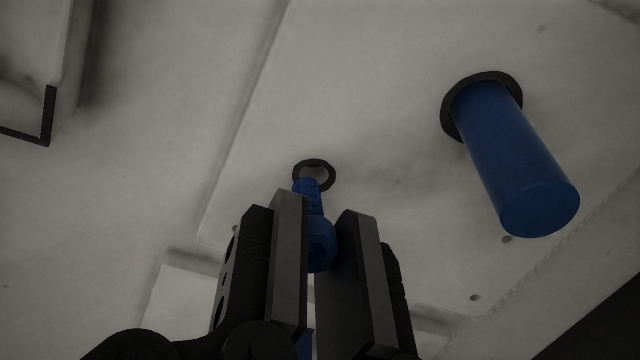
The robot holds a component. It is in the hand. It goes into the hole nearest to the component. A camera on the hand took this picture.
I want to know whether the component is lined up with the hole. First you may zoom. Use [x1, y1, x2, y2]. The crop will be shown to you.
[210, 120, 370, 280]
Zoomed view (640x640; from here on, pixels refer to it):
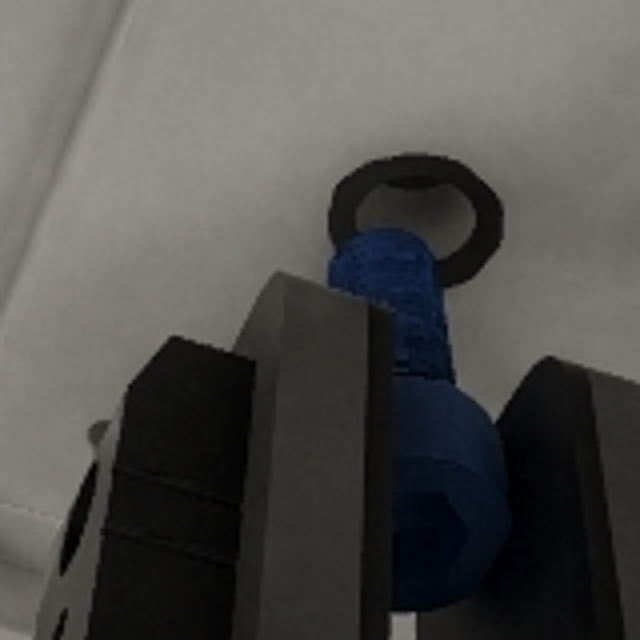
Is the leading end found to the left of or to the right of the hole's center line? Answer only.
left
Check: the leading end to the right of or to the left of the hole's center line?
left
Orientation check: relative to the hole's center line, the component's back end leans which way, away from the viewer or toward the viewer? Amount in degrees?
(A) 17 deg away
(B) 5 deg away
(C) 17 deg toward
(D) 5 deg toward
D
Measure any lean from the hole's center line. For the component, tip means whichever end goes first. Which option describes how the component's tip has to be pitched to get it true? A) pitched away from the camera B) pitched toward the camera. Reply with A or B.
B
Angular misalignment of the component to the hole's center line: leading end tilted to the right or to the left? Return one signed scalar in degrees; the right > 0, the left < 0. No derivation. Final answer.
-3
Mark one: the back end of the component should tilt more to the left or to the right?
left
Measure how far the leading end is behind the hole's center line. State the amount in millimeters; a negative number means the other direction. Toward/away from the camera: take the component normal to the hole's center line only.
0.0
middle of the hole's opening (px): (415, 224)
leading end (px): (382, 275)
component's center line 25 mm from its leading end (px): (406, 507)
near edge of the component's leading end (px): (381, 226)
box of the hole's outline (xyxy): [355, 176, 476, 271]
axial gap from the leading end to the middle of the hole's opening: 5.8 mm
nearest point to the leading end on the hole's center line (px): (417, 275)
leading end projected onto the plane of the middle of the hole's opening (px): (382, 224)
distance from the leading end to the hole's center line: 2.4 mm
